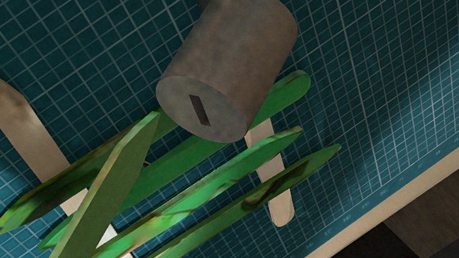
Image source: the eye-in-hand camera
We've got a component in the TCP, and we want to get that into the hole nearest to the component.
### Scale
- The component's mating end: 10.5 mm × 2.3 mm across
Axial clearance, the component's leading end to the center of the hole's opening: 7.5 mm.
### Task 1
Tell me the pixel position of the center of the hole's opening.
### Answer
[199, 110]
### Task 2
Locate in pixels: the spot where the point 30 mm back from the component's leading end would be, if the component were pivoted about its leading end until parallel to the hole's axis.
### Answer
[89, 220]
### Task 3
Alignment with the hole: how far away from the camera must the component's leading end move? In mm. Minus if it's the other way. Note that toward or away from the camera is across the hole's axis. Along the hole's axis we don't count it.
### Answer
1.8
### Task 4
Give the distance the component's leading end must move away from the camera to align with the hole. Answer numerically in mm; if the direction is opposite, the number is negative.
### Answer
1.8
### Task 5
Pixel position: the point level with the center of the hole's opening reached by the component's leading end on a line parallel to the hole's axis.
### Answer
[171, 89]
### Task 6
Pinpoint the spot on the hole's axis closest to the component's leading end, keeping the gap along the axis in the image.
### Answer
[185, 134]
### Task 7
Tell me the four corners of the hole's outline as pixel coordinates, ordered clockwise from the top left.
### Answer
[188, 94], [199, 96], [211, 126], [200, 124]
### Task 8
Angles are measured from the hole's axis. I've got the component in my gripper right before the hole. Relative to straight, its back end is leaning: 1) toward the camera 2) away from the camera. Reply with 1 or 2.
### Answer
1
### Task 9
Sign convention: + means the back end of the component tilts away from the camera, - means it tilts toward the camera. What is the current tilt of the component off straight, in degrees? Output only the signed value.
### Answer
-1.8
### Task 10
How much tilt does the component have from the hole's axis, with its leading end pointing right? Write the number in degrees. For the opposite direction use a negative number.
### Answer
-0.2
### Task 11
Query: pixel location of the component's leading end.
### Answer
[156, 112]
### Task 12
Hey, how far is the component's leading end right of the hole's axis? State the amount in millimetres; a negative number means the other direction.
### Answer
-8.3
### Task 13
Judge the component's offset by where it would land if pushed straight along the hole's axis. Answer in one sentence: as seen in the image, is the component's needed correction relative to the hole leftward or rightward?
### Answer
Its needed correction is rightward.
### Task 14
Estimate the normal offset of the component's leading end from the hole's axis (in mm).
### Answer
8.5 mm
